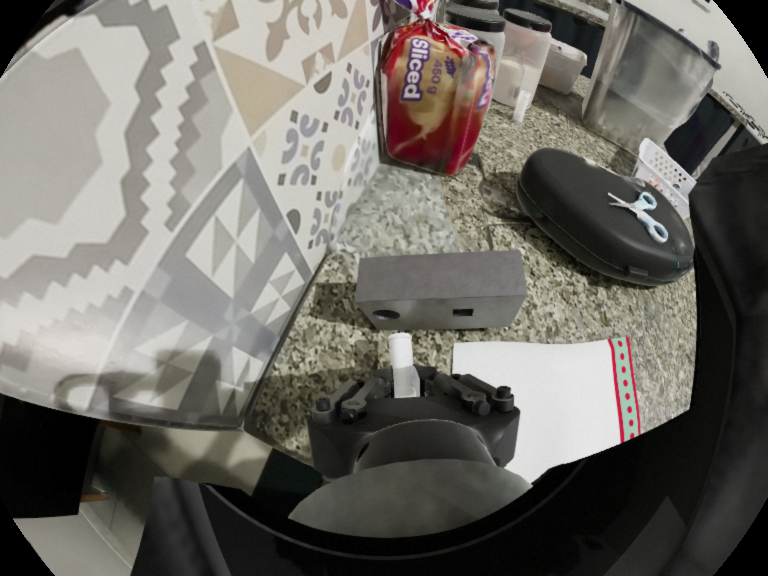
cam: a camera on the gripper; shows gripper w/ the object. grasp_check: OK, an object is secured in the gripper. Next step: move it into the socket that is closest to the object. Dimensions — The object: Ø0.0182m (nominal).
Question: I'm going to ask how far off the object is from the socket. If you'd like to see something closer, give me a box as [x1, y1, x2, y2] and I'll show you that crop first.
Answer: [340, 280, 490, 430]
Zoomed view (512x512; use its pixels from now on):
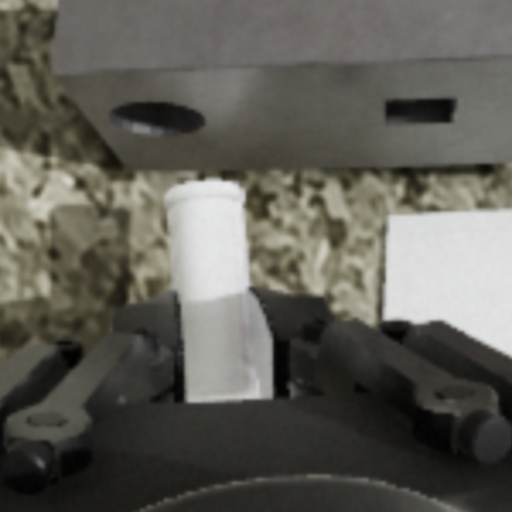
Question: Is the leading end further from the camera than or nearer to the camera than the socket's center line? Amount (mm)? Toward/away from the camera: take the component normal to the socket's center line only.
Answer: Hard to tell from this view: somewhere between 1.0 mm further and 11.0 mm further. A closer look or another angle would help.
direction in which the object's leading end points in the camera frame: [-0.06, -0.89, 0.45]
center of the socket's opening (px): (157, 119)
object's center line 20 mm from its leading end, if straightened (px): (200, 275)
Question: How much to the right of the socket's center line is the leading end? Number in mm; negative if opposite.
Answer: 11.8
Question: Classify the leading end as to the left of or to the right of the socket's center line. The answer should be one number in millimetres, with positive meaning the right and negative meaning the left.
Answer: 11.8
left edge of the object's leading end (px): (164, 193)
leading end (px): (203, 191)
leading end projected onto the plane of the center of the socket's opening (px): (206, 125)
